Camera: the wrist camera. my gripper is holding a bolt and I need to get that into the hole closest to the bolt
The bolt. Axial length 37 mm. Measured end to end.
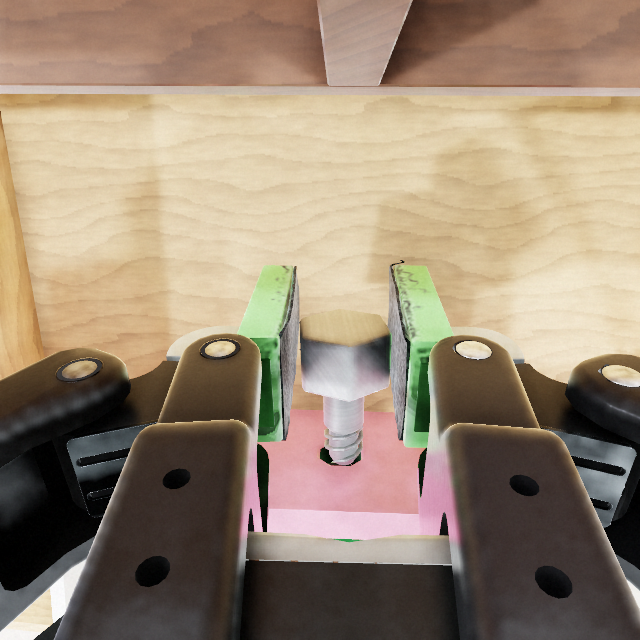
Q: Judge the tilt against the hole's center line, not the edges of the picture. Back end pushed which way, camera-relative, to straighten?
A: Away from the camera.

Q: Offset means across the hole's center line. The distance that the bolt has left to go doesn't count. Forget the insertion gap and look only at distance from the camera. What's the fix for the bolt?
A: Move it away from the camera.

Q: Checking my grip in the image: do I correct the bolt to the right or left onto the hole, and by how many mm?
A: Left, 0.8 mm
